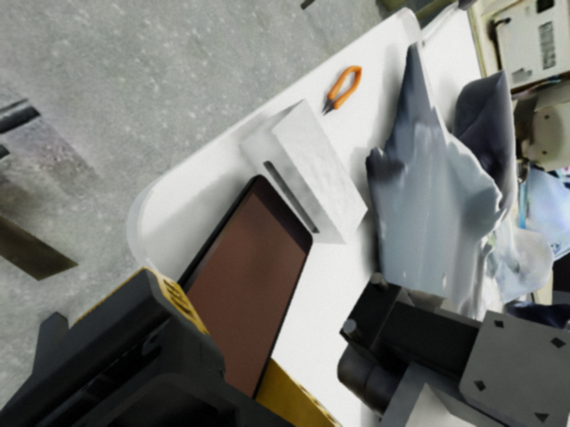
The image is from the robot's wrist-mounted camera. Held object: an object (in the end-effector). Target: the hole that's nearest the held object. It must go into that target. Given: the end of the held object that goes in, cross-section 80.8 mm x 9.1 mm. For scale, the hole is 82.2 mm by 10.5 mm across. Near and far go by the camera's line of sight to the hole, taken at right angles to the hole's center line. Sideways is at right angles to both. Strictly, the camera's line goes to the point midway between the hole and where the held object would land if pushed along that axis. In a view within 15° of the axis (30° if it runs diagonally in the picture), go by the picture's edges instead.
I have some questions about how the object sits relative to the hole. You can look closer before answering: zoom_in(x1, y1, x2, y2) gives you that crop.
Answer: zoom_in(60, 120, 350, 410)
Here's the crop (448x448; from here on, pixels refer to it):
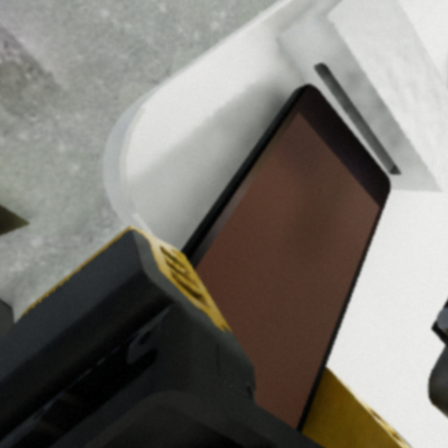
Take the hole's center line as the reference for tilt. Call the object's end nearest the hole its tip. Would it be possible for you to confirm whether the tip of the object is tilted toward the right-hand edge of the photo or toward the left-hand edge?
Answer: It is tilted toward the left-hand edge.
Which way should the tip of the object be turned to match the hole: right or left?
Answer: Right
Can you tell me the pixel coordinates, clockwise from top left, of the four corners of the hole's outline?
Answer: (312,65), (324,61), (402,174), (390,174)
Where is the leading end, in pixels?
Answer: (350,135)
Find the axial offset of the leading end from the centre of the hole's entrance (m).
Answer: 0.0103
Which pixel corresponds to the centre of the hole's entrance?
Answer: (360,123)
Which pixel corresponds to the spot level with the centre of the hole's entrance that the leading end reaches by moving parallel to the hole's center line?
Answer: (360,123)
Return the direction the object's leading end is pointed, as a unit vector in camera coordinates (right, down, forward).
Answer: [0.35, -0.69, 0.64]
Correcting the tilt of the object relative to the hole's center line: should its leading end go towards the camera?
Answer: Yes
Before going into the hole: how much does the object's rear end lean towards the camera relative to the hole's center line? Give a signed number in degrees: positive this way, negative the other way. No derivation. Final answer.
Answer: 10
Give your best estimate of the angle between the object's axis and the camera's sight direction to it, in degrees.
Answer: 49
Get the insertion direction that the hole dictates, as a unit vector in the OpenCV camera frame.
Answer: [0.53, -0.68, 0.50]
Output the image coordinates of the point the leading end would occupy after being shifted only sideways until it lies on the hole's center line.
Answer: (350,135)
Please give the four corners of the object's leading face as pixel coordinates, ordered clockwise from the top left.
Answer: (303,87), (315,82), (392,178), (379,181)
